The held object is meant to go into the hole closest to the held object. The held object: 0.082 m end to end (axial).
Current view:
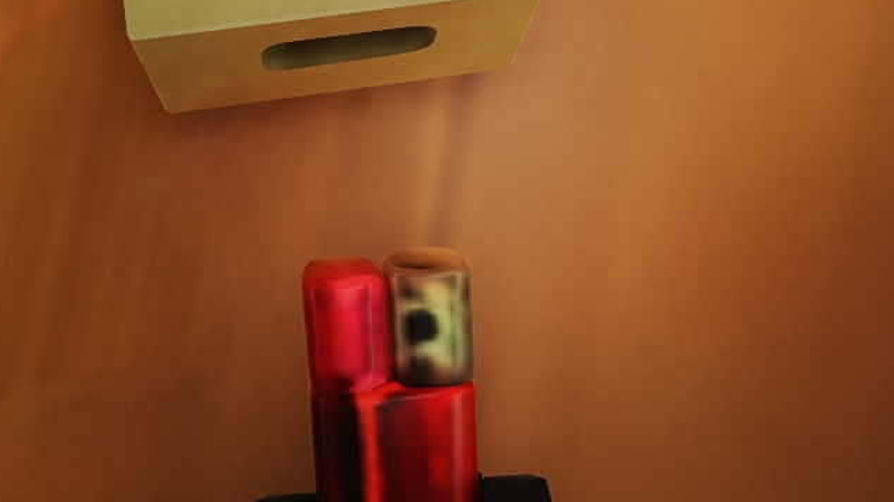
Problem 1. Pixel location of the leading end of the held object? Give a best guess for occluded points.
[385, 258]
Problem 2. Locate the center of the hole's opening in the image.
[349, 48]
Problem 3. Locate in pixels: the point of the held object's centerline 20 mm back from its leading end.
[392, 408]
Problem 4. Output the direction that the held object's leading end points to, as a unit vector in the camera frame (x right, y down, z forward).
[-0.03, -0.98, -0.19]
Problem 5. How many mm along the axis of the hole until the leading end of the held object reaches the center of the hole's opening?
27.9 mm
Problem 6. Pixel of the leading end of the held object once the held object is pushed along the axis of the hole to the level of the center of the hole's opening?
[353, 47]
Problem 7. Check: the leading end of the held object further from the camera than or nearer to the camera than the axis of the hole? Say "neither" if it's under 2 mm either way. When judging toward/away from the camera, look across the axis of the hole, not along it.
neither
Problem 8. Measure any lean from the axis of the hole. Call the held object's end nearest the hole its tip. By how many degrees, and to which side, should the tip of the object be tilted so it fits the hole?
6° to the left
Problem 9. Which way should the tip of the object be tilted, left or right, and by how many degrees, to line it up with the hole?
Left, 6 degrees
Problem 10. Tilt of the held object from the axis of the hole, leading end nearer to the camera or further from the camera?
nearer
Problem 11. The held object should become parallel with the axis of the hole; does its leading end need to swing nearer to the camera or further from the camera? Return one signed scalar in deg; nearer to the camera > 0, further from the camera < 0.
-26
